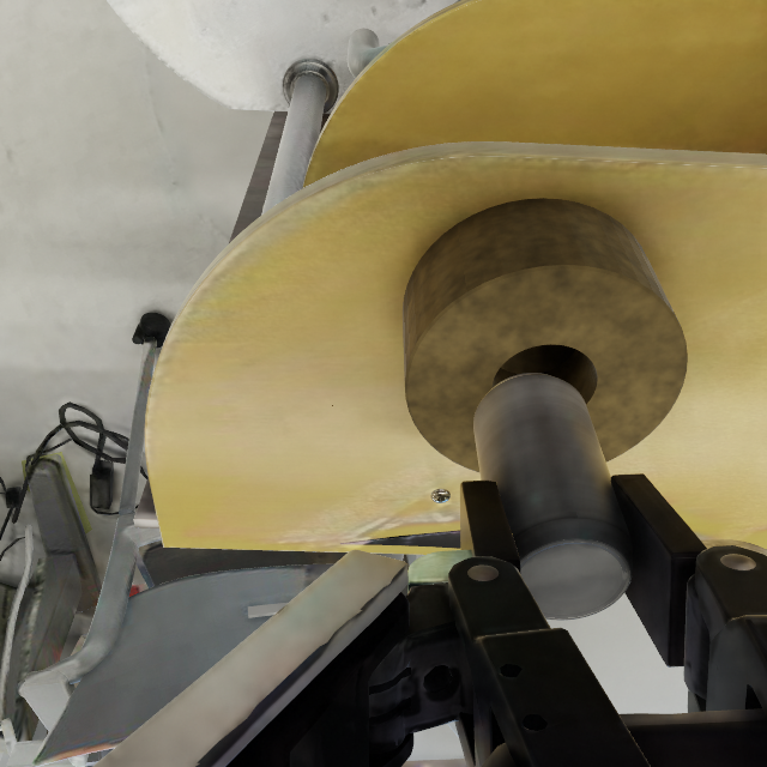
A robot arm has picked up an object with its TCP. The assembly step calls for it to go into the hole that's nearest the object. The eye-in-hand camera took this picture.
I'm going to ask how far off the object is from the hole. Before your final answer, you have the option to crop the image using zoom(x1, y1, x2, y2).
zoom(260, 200, 730, 670)
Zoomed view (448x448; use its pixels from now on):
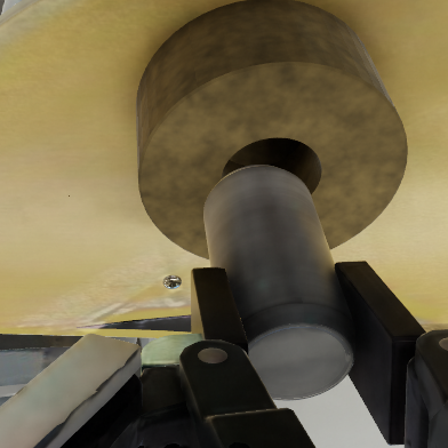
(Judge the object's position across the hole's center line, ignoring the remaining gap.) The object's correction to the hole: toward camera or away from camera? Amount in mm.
Away from camera, 10.6 mm.
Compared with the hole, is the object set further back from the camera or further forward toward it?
Further forward
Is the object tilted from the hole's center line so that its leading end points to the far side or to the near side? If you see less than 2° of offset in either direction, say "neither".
far side
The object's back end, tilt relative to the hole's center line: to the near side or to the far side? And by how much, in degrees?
5° to the near side
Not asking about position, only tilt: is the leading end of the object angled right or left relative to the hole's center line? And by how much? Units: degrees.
1° left
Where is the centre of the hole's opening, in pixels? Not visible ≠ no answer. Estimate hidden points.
(271, 177)
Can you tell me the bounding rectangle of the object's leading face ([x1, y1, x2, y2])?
[207, 162, 303, 238]
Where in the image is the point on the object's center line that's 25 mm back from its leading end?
(271, 267)
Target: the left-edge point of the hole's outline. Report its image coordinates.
(222, 187)
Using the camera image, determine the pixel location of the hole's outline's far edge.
(278, 212)
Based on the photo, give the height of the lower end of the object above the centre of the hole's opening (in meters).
0.0198
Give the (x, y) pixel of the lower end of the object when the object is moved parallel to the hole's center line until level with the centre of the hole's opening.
(245, 154)
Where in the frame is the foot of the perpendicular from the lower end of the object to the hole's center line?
(282, 225)
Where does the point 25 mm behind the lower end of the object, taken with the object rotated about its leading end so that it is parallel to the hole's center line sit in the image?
(270, 273)
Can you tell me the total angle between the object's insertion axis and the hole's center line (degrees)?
5
